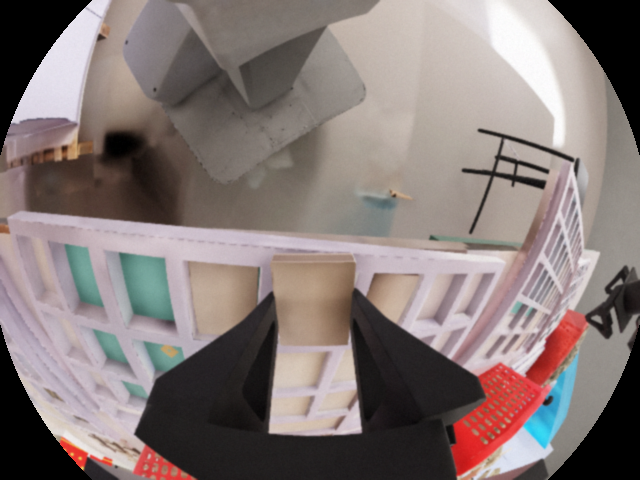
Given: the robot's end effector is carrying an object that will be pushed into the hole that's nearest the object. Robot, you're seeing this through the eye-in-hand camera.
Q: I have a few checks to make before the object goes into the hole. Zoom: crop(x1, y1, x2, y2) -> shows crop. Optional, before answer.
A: crop(200, 160, 420, 380)
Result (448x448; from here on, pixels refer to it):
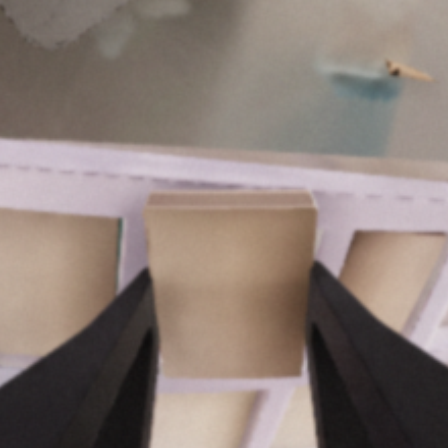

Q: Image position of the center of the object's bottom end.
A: (231, 282)

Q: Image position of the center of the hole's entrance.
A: (236, 309)

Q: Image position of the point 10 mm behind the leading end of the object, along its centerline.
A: (231, 306)

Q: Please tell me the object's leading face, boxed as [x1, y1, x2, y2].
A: [149, 189, 311, 353]

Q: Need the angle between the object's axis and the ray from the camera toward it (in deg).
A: 36

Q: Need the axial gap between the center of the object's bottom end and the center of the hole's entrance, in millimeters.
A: 6.9

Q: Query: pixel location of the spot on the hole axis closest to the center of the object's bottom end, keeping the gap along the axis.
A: (242, 325)

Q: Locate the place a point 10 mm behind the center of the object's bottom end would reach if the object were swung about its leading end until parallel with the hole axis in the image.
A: (240, 307)

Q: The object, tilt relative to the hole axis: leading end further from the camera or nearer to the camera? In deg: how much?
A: 6 degrees further

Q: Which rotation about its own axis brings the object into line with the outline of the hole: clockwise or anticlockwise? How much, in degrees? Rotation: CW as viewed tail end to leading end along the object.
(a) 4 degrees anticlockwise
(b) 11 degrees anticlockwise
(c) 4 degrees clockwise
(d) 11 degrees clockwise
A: d

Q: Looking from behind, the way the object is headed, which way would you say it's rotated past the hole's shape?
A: Counterclockwise.

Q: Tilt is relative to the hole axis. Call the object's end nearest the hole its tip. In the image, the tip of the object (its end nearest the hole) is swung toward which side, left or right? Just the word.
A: right

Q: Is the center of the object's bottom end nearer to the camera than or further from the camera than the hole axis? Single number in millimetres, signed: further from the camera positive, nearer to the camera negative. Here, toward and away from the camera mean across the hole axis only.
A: -16.0

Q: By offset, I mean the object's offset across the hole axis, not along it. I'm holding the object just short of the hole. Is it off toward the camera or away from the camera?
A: It's off toward the camera.
